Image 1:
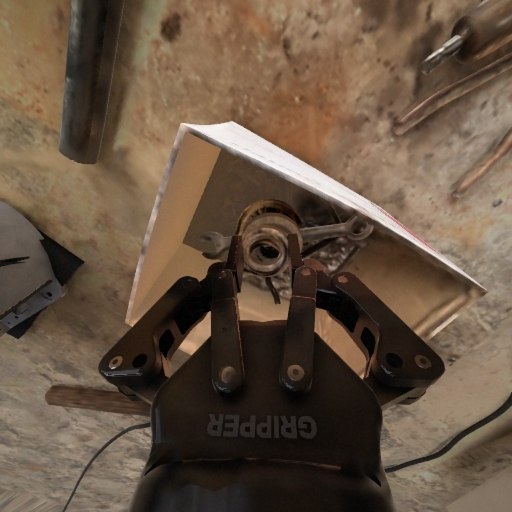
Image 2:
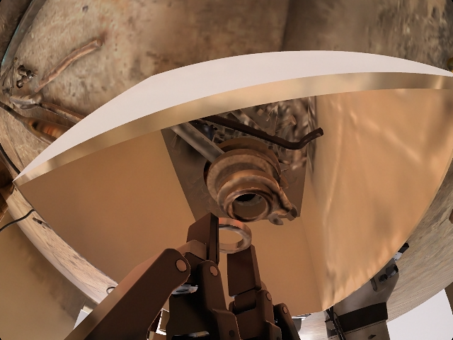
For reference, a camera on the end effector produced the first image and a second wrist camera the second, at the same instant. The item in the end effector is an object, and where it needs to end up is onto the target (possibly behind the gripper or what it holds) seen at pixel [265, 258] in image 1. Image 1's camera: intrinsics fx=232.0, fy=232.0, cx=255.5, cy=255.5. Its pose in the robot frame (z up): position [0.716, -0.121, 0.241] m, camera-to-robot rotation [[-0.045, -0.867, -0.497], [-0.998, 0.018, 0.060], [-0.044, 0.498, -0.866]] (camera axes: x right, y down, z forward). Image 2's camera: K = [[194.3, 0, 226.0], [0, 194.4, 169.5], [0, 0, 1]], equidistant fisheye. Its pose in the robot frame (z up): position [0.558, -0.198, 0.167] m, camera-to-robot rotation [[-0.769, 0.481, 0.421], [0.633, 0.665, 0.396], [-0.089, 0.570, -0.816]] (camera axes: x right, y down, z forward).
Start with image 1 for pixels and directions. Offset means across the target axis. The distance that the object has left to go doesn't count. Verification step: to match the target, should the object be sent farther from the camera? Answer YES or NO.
YES
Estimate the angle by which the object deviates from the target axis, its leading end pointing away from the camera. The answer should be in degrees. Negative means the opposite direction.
1.2
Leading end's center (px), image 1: [265, 247]
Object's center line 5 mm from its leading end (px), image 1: [265, 250]
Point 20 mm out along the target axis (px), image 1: [265, 271]
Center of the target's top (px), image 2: [249, 207]
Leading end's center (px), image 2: [225, 234]
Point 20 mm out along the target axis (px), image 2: [248, 229]
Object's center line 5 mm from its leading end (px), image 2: [225, 240]
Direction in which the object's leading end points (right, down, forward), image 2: [0.10, -0.58, 0.80]
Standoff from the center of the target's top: 16.1 mm
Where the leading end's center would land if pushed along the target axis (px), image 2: [227, 217]
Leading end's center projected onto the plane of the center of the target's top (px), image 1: [265, 238]
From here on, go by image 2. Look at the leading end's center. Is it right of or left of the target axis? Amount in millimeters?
Left, 15.1 mm
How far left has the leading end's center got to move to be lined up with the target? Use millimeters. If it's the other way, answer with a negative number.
-15.1
